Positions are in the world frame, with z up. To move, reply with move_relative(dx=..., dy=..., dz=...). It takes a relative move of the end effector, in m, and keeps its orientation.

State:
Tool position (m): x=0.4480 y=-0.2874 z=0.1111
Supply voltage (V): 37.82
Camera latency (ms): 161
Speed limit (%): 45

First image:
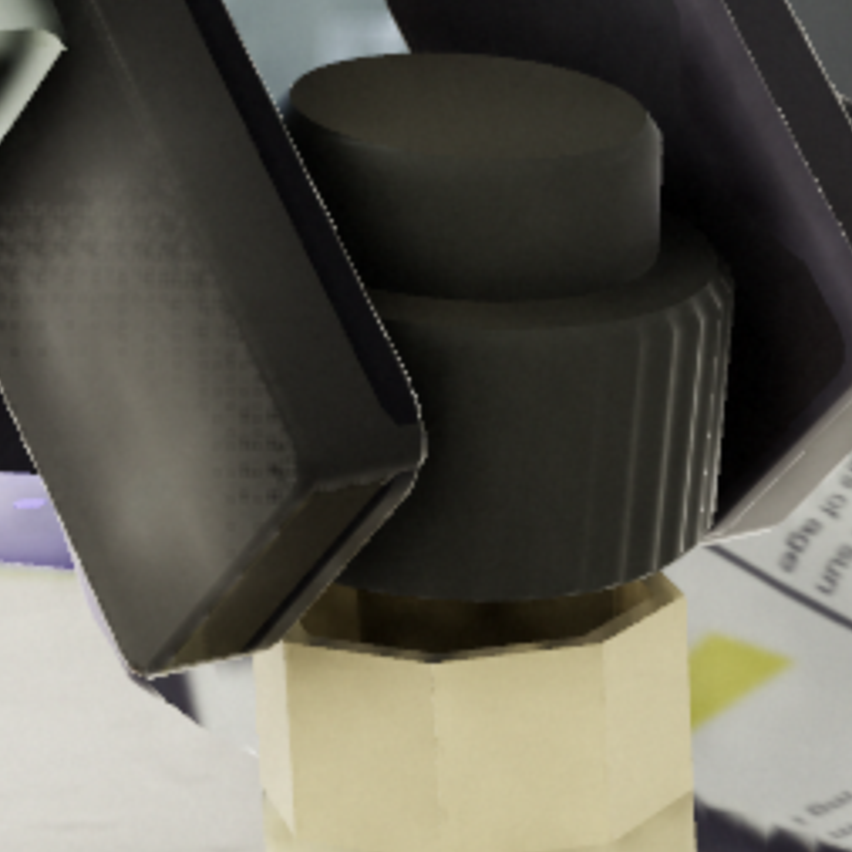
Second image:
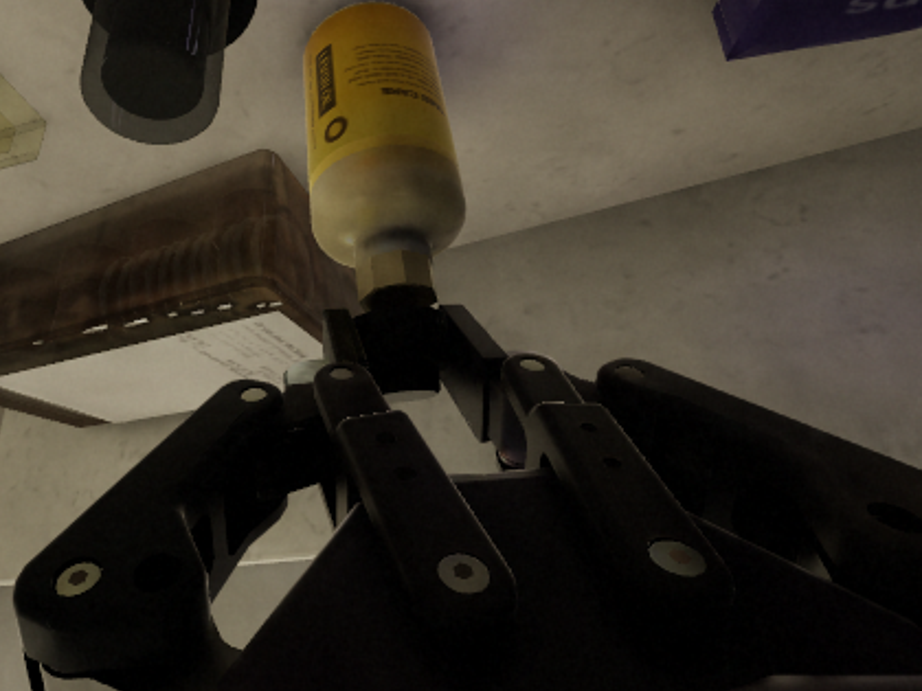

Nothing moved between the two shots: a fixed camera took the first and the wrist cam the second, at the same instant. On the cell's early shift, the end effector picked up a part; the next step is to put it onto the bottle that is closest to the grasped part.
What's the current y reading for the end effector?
-0.2874
